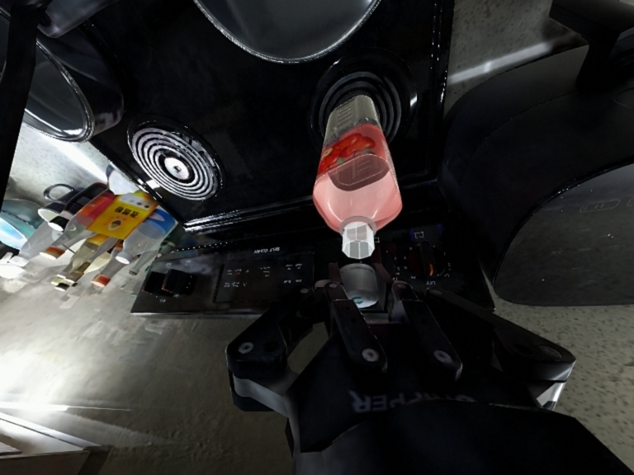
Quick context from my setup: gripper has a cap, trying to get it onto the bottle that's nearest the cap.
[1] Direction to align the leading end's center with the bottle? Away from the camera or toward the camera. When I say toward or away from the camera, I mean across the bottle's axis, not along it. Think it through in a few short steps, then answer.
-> Leading end at (355, 273), bottle at (357, 249)
Gap along the axis ≈ 14.0 mm
Pushed straight on, it lands at (355, 260)
Its miss has a component of 10.4 px away from the camera
Scale that way ≈ 0.71 px/mm
Offset = 10.4 / 0.71 = 14.6 mm
Final answer: toward

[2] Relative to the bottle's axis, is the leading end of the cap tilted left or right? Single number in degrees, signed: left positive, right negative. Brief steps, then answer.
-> Leading end at (355, 273)
20 mm back along its center line: (358, 296)
If it were straight, that would be at (355, 296)
The difference has a component of 3.1 px right
At about 1.33 px/mm, that's 3.1 / 1.33 = 2.3 mm
Its back end leans asin(2.3 / 20) = 7° that way, so its leading end points left
Final answer: 7

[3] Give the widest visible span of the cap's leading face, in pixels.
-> 38 px

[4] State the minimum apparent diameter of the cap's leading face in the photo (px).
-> 21 px

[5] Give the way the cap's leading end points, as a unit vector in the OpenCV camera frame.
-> [0.00, -0.73, 0.69]

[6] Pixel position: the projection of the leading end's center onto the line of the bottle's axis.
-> (358, 263)
